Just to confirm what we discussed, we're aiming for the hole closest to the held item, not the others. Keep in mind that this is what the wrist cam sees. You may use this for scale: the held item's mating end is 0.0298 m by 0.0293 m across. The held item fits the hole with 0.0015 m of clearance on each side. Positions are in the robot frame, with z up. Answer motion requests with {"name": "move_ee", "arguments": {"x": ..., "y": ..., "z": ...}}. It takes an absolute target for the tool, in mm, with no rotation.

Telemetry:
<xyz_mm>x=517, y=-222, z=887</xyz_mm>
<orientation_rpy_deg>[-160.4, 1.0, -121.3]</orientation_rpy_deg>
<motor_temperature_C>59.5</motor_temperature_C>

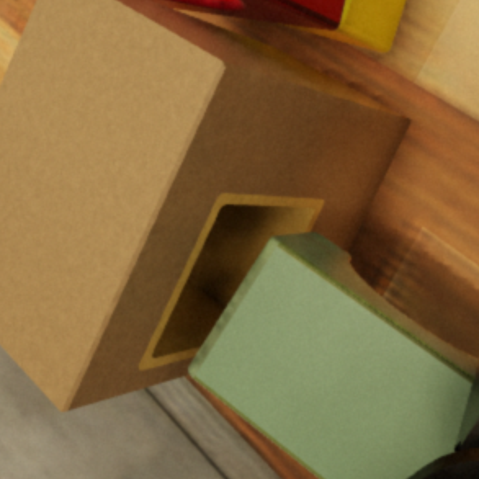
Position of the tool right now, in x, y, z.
x=517, y=-222, z=887
